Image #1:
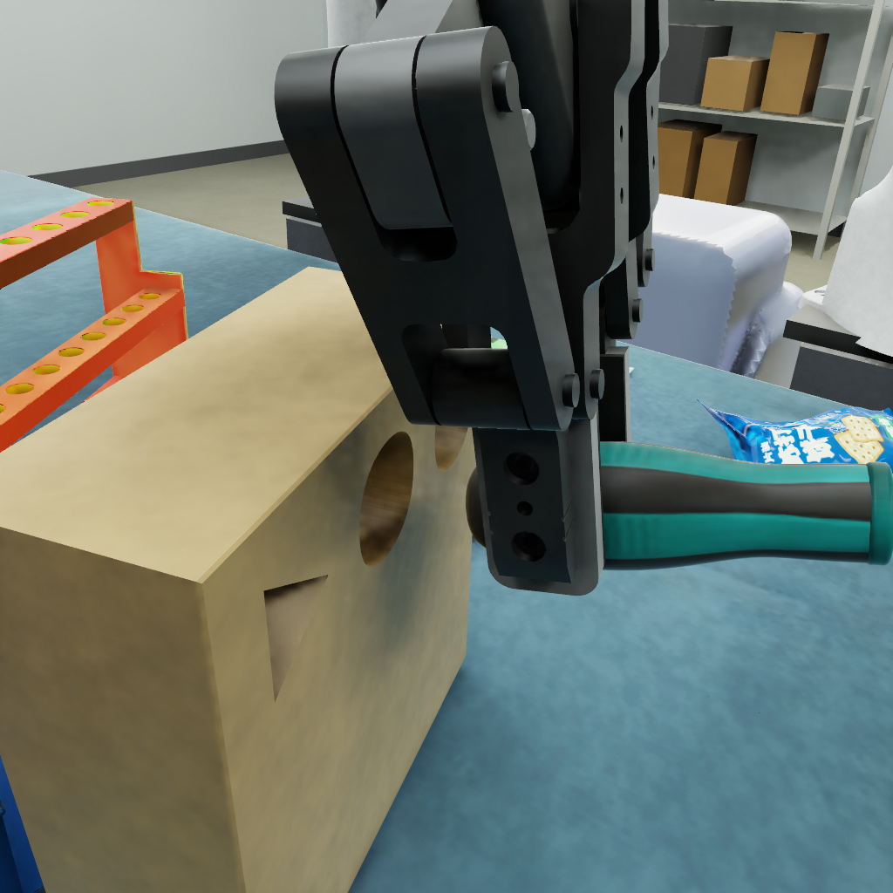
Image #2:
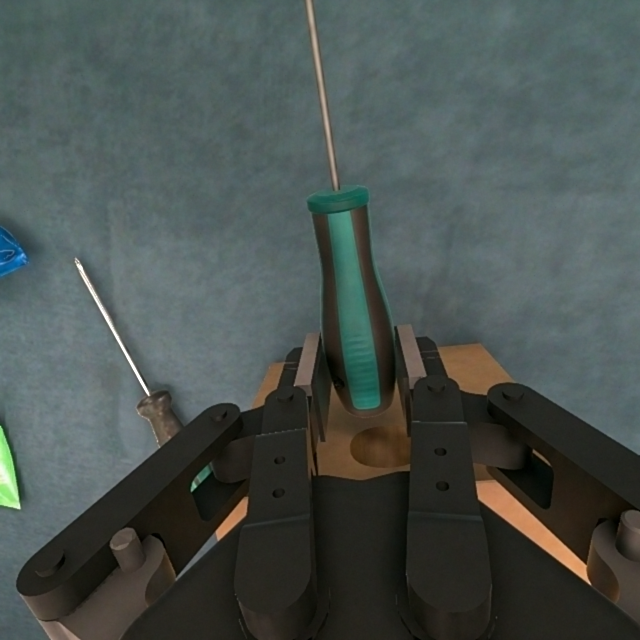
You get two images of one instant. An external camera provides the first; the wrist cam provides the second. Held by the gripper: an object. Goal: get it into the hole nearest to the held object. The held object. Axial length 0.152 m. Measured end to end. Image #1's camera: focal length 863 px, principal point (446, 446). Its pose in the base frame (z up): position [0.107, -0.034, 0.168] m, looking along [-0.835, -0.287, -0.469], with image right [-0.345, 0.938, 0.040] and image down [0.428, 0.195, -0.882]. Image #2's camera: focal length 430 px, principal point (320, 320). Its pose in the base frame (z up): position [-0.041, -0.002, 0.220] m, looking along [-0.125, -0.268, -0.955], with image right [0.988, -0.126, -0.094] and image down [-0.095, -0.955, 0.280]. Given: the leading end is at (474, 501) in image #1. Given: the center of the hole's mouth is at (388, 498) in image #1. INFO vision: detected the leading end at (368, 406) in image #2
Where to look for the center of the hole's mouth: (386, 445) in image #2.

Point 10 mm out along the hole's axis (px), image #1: (431, 508)
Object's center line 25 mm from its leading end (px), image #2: (360, 350)
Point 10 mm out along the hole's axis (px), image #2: (384, 422)
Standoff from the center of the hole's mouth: 18 mm
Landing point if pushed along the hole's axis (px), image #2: (372, 447)
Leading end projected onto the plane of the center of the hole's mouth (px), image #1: (398, 483)
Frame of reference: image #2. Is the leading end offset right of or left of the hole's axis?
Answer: Left
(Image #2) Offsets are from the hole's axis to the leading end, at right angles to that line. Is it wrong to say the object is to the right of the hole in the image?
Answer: Yes
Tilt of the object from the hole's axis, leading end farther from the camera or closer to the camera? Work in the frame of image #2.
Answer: Farther
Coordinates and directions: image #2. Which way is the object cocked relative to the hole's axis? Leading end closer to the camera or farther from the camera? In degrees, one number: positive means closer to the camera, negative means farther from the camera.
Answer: -11
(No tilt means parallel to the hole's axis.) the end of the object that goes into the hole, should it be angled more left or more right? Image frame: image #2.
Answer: left
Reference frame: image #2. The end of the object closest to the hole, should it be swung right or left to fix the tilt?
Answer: It should be swung left.
